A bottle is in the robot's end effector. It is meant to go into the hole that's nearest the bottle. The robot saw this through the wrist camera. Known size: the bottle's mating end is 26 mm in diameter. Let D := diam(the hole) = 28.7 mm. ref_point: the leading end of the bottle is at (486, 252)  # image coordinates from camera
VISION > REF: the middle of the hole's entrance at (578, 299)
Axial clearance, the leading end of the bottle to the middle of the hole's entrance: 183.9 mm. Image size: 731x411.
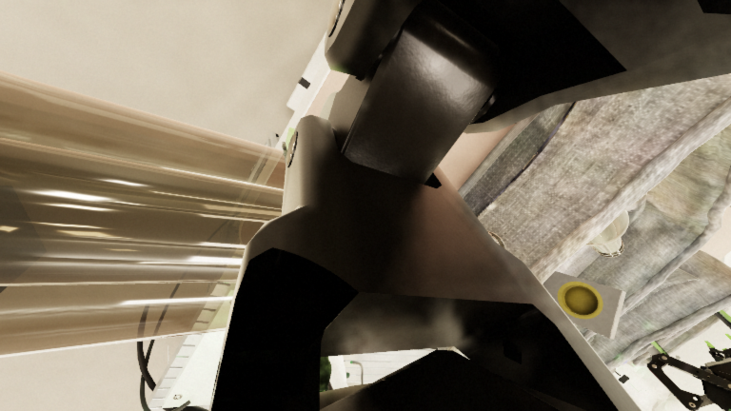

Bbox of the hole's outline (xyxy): [561, 284, 598, 315]
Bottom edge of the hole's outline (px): (585, 315)
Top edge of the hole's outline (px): (572, 285)
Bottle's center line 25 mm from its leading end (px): (462, 250)
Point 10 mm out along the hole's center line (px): (575, 298)
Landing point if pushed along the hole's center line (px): (581, 292)
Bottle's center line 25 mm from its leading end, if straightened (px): (462, 242)

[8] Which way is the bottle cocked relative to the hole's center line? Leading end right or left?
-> Right

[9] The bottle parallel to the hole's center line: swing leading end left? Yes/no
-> Yes

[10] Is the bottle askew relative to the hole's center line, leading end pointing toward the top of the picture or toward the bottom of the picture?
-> Up

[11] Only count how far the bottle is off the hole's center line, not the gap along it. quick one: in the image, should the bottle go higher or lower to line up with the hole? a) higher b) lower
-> b

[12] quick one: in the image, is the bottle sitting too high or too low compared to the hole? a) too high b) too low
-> a
